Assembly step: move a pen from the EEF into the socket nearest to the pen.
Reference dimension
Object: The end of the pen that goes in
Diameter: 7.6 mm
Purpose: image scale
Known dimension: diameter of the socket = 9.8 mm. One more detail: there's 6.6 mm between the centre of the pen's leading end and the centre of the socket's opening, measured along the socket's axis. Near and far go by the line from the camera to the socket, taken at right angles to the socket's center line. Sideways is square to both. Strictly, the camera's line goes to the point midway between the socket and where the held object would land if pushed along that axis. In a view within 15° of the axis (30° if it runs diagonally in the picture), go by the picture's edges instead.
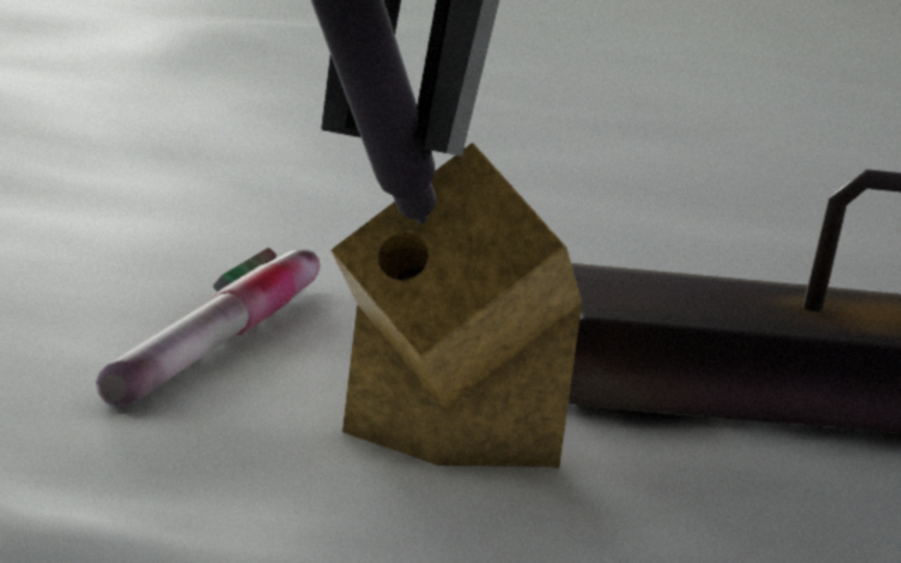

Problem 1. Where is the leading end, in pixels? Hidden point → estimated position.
(422, 220)
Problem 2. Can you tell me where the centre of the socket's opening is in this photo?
(403, 256)
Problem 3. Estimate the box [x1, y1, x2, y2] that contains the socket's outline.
[378, 233, 428, 279]
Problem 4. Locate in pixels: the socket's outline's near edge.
(411, 277)
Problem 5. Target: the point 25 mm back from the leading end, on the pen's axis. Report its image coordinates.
(402, 159)
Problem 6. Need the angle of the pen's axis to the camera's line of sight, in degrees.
28.0
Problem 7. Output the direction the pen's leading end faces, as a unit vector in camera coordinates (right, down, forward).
[0.14, 0.42, 0.90]
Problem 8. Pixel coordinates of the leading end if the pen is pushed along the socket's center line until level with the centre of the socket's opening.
(428, 235)
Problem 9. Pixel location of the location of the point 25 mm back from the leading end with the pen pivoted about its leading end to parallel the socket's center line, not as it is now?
(400, 163)
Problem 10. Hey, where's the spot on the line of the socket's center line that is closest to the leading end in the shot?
(397, 242)
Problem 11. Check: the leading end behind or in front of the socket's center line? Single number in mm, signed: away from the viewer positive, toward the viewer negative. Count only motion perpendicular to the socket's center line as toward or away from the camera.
+2
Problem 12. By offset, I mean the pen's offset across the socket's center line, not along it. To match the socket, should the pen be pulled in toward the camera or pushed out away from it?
Pulled in
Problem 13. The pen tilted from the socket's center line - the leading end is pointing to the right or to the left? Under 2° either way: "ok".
ok
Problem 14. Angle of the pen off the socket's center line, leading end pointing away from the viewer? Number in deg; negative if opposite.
-1.3
